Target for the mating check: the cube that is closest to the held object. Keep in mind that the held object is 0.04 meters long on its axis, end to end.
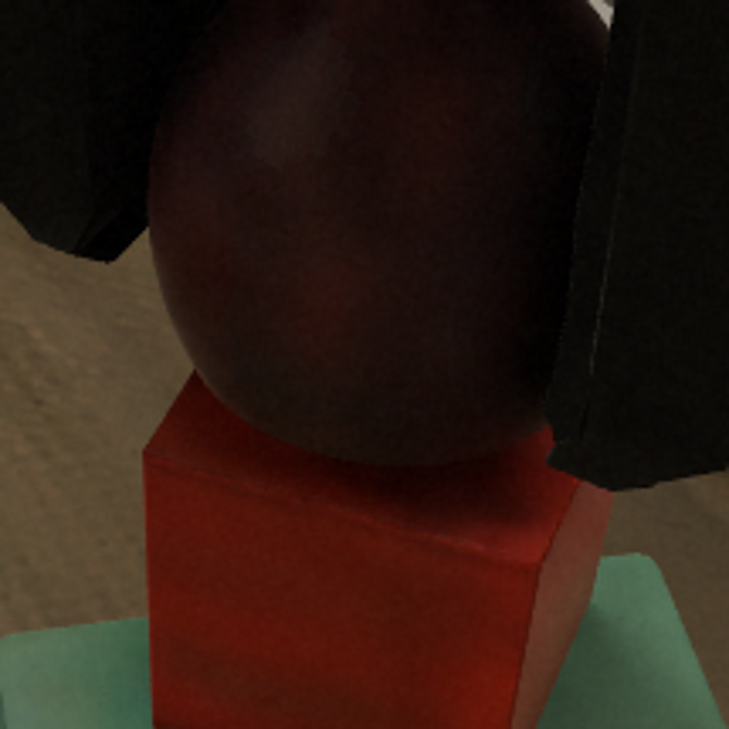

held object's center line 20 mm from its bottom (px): (416, 51)
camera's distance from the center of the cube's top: 13.6 cm
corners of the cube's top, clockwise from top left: (278, 225), (654, 313), (555, 571), (133, 460)
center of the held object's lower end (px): (389, 327)
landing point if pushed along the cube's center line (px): (383, 391)
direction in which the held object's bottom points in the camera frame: [-0.03, 0.62, 0.79]
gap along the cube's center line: 5 mm
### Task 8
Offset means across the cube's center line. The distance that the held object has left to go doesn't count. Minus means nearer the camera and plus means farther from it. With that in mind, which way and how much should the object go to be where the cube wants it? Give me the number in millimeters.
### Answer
+1 mm
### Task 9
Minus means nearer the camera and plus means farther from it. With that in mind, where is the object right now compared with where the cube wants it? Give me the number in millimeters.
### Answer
-1 mm
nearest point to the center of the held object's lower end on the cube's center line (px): (411, 319)
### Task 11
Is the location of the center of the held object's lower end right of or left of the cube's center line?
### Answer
left
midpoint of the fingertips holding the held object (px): (387, 290)
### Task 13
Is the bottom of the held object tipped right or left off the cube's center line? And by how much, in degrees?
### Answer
left, 1°
